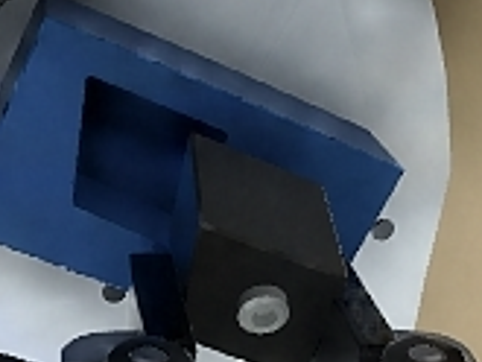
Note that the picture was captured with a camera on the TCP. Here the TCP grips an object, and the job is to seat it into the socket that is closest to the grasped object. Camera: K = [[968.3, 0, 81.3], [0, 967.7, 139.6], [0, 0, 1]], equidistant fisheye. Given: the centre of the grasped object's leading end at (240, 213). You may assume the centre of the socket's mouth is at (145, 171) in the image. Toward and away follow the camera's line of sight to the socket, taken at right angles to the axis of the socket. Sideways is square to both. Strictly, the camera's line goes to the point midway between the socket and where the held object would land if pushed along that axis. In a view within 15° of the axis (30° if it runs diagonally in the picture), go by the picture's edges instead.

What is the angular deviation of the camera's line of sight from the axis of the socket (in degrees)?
24
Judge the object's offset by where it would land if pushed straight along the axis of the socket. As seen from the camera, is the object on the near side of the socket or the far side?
far
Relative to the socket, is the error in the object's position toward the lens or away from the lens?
Away from the lens
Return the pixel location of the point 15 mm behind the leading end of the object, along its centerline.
(249, 269)
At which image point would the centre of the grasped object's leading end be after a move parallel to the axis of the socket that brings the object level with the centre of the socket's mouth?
(235, 203)
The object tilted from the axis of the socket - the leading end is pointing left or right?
right
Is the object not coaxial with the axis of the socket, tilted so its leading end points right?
yes
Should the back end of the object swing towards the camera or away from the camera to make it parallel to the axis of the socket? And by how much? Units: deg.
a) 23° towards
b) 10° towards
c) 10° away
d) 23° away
b
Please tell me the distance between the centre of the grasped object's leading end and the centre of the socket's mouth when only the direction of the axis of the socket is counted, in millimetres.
4.3
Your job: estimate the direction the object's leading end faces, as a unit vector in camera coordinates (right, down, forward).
[0.03, -0.56, 0.83]
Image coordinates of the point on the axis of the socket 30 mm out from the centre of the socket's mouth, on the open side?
(169, 250)
